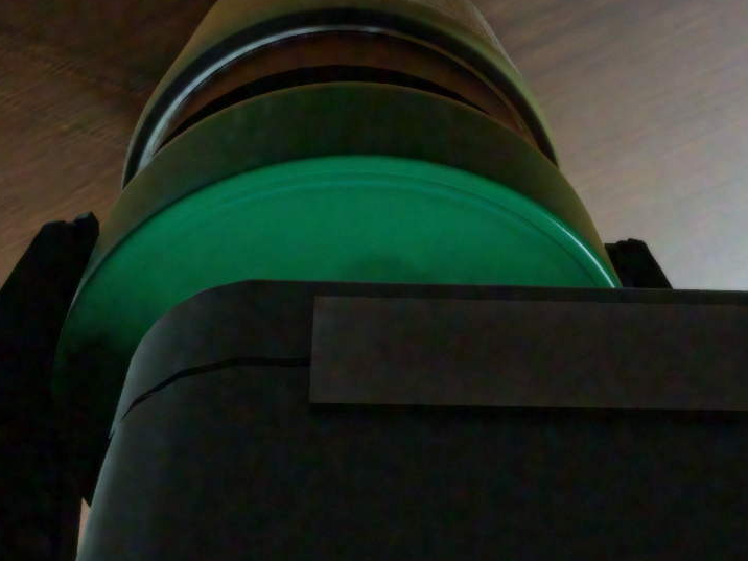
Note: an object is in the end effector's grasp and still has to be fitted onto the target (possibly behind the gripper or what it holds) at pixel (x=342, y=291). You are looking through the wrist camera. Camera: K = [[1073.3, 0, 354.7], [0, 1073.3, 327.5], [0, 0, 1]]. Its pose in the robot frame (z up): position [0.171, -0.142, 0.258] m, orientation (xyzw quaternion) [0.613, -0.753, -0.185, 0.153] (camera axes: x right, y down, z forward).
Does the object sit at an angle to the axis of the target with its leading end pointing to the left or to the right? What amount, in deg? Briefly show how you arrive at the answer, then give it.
Leading end at x=348, y=328
10 mm back along its center line: x=350, y=375
If it were straight, that would be at x=348, y=367
The difference has a component of 1.5 px to the right
At about 8.32 px/mm, that's 1.5 / 8.32 = 0.2 mm
Its rear end leans asin(0.2 / 10) = 1° that way, so its leading end points to the left
Final answer: left, 1°

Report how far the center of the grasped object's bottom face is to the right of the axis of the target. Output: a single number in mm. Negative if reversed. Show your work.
Leading end at x=348, y=328, target at x=342, y=291
Gap along the axis ≈ 3.7 mm
Pushed straight on, it lands at x=348, y=315
Its miss has a component of 7.0 px to the right
Scale that way ≈ 7.67 px/mm
Offset = 7.0 / 7.67 = 0.9 mm
Final answer: 0.9

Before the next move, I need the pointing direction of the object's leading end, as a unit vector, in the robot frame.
[0.11, -0.01, -0.99]

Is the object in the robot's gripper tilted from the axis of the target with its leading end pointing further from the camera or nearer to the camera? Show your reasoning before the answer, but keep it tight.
Leading end at x=348, y=328
10 mm back along its center line: x=350, y=375
If it were straight, that would be at x=348, y=367
The difference has a component of 7.8 px further from the camera
At about 7.21 px/mm, that's 7.8 / 7.21 = 1.1 mm
Its rear end leans asin(1.1 / 10) = 6° that way, so its leading end points nearer to the camera
Final answer: nearer

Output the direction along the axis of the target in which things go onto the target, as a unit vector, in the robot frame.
[0.00, 0.00, -1.00]

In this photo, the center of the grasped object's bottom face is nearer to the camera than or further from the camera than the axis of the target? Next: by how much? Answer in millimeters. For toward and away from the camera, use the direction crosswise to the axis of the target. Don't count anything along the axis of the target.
further, 3.4 mm

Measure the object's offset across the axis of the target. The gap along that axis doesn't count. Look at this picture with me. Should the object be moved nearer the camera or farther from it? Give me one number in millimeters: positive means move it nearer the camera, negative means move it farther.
+3.4 mm

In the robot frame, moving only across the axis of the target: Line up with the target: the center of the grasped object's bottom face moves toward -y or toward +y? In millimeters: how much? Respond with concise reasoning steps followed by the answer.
Move to the right ≈ -0.9 mm, along [-0.21, -0.98, 0.00]
Move further from the camera ≈ -3.4 mm, along [-0.98, 0.21, 0.00]
y: -0.9 × -0.98 + -3.4 × 0.21 = 0.2 mm
Final answer: +y, 0.2 mm

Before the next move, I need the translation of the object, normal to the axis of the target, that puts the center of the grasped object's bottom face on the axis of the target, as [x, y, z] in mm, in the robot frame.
[3.6, 0.2, 0.0]

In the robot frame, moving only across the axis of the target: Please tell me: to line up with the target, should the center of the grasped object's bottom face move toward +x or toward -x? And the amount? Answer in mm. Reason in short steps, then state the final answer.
Move to the right ≈ -0.9 mm, along [-0.21, -0.98, 0.00]
Move further from the camera ≈ -3.4 mm, along [-0.98, 0.21, 0.00]
x: -0.9 × -0.21 + -3.4 × -0.98 = 3.5 mm
Final answer: +x, 3.5 mm

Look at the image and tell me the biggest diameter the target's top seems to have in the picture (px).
460 px

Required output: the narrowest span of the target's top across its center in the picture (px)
411 px

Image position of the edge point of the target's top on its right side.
x=571, y=293

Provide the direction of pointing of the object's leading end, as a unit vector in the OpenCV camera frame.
[-0.02, -0.56, 0.83]
